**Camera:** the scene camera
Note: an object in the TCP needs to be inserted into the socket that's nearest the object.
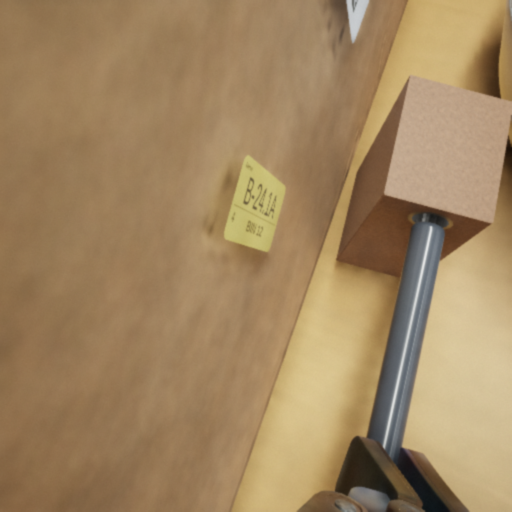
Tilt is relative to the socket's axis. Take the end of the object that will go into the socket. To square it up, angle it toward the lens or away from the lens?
Away from the lens
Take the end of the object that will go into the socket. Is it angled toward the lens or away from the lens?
Toward the lens
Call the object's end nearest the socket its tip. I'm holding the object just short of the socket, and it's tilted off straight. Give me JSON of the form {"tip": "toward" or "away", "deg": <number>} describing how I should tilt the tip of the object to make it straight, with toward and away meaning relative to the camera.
{"tip": "away", "deg": 2}
